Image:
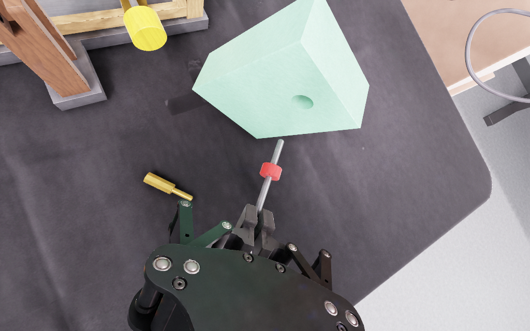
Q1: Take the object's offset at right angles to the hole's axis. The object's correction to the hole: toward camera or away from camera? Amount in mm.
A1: Toward camera, 4.6 mm.
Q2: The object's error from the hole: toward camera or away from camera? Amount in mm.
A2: Away from camera, 4.6 mm.
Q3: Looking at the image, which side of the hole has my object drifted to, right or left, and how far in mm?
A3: Left, 6.1 mm
